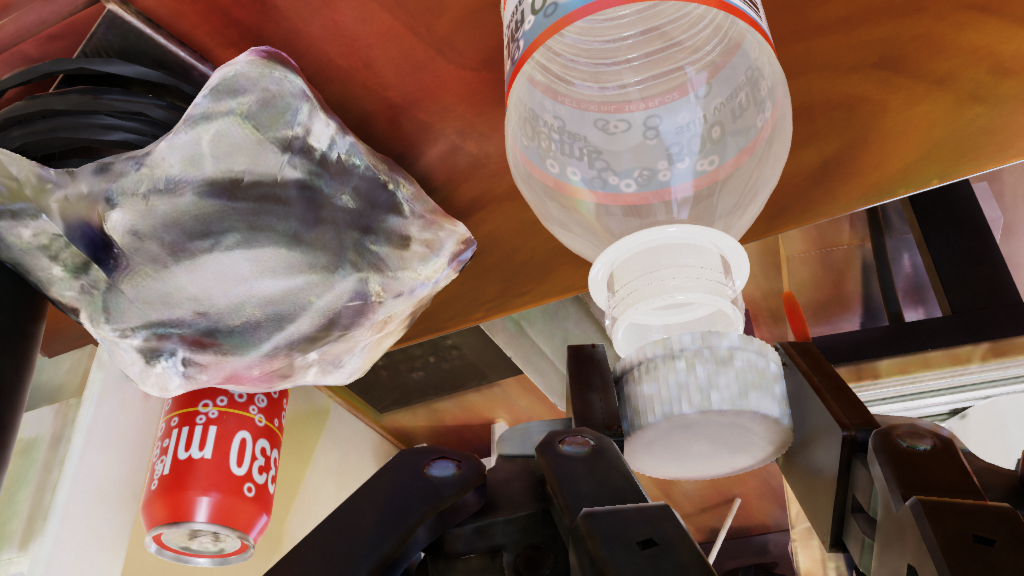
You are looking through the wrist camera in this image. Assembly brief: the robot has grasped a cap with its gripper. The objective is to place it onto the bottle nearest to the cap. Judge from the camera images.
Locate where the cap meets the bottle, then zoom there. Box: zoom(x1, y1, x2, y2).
zoom(520, 200, 850, 530)
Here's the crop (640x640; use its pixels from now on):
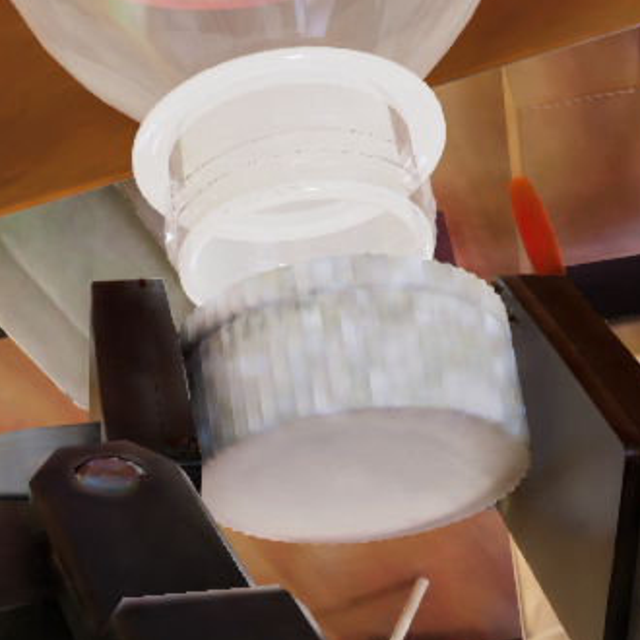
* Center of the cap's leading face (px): [337, 336]
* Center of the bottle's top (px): [305, 265]
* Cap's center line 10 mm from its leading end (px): [352, 434]
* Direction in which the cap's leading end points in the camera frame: [-0.03, -0.82, 0.57]
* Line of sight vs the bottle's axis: 58°
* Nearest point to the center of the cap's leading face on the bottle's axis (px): [321, 366]
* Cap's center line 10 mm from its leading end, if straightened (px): [352, 432]
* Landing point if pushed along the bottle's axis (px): [320, 233]

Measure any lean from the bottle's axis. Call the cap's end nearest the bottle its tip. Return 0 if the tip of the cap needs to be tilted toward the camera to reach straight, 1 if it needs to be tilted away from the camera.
1

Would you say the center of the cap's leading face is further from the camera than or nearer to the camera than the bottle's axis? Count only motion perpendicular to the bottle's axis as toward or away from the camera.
Nearer

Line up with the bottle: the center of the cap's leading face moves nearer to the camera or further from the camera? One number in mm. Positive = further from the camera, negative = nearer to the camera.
+5.2

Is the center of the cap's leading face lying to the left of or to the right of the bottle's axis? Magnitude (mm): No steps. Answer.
Right, 1.8 mm

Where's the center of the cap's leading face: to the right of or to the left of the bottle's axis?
Right

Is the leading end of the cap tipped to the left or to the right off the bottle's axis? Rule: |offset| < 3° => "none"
none

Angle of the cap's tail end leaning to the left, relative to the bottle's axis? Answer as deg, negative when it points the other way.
0
